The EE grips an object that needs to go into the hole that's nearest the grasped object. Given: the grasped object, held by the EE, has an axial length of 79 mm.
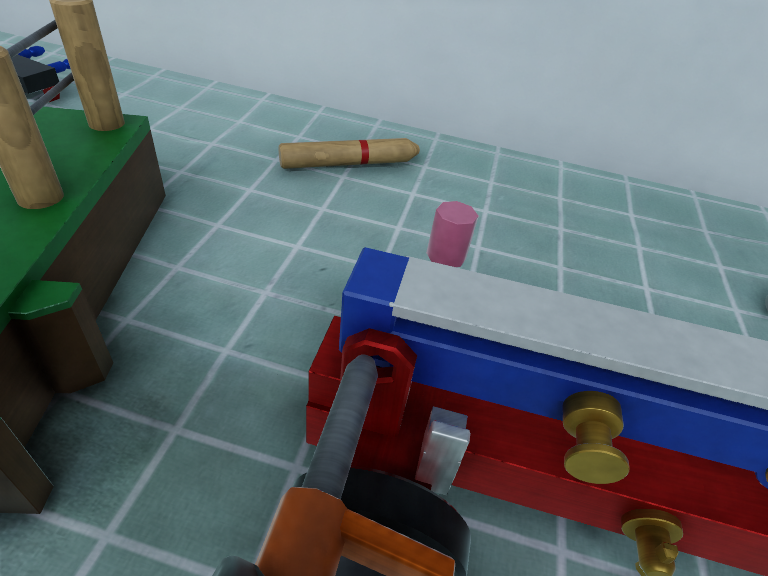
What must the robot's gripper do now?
Shift the object 3 mm to the right and 6 mm further from the camera. Then guide it straight in.
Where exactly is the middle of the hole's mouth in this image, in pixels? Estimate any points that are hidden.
[375, 369]
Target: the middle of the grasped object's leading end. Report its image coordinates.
[366, 360]
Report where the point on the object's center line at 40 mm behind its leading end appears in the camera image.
[312, 518]
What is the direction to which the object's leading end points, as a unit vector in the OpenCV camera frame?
[0.23, -0.64, 0.74]
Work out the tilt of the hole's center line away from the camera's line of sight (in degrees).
52.5 degrees
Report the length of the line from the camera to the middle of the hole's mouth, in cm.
13.0 cm
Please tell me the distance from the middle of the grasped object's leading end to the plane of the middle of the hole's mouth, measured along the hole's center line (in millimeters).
3 mm
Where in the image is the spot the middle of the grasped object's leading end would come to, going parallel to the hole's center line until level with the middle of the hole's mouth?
[368, 352]
